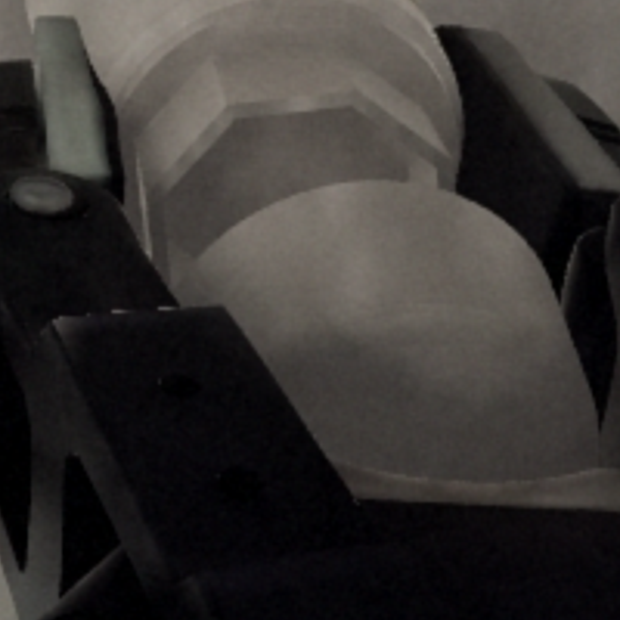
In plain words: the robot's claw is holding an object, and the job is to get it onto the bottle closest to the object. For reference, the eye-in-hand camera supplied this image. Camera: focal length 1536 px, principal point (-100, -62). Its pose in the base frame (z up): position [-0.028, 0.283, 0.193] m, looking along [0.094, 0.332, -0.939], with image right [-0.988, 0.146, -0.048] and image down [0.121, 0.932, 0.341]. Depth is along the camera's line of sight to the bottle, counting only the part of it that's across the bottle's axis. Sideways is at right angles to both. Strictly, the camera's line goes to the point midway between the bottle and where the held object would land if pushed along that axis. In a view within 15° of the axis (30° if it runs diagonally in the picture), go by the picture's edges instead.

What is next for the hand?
Shift the object 5.7 mm towards the camera. Then slide it straight on.
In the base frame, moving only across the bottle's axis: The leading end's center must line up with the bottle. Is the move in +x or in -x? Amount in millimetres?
+x, 1.5 mm
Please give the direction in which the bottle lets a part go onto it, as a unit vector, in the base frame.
[0.00, 0.00, -1.00]
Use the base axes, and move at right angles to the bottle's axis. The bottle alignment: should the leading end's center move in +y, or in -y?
-y
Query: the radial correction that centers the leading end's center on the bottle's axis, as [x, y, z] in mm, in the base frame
[1.5, -5.5, 0.0]
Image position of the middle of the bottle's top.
(302, 232)
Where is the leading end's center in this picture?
(352, 363)
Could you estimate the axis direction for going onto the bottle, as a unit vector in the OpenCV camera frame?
[0.05, -0.34, 0.94]
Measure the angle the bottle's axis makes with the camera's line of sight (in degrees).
32.6°
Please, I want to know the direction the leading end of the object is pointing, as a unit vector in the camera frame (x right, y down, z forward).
[0.04, -0.36, 0.93]
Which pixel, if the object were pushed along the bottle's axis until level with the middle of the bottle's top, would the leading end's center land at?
(323, 285)
